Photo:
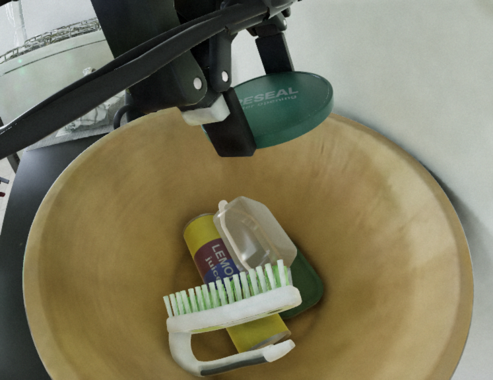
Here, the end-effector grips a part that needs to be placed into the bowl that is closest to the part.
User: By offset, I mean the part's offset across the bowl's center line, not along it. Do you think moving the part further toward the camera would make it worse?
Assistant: No

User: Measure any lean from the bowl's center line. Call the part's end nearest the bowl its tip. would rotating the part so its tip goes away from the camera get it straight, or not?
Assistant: no

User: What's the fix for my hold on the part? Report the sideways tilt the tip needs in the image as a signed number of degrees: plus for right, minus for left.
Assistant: -20°

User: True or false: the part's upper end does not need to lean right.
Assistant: false

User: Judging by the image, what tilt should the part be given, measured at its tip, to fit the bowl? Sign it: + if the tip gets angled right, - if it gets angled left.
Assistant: -20°
